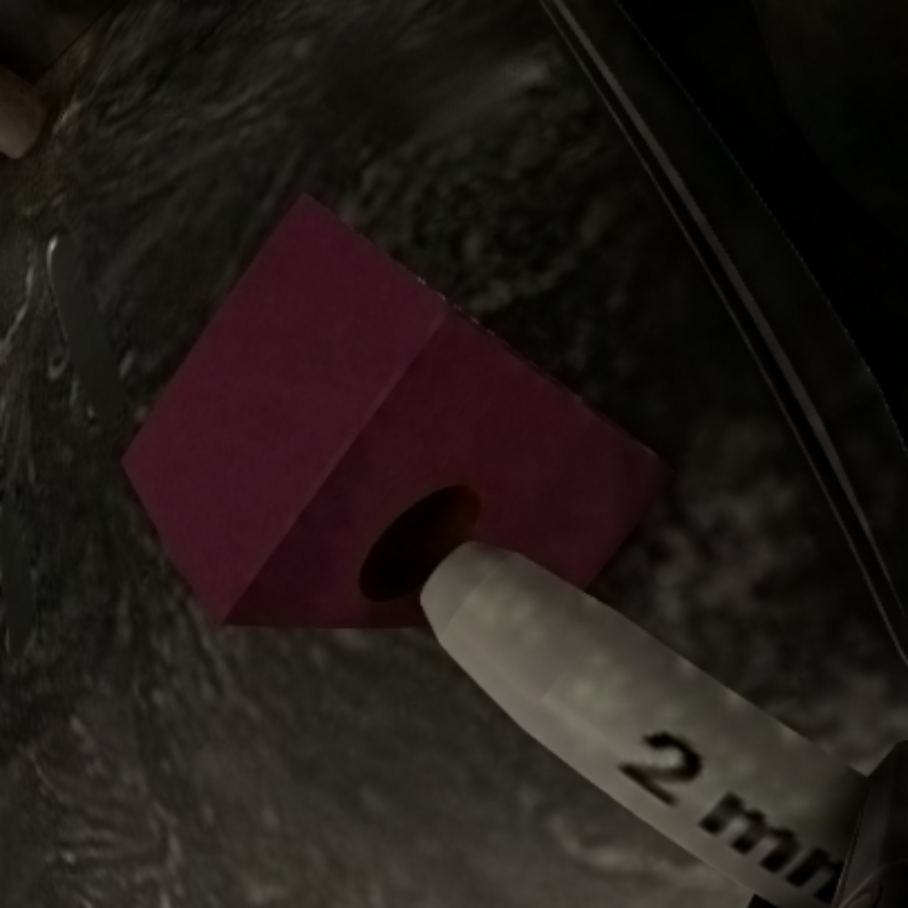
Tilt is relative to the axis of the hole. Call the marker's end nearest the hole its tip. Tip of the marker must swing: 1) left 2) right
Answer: 2
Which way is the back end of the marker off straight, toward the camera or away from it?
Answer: Away from the camera, by 7°.
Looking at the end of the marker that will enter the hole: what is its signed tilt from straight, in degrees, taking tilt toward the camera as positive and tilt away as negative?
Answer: 7°
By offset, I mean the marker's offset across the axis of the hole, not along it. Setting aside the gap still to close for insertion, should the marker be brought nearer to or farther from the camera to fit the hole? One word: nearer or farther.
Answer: farther
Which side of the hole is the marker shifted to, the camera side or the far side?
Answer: The camera side, 3 mm.
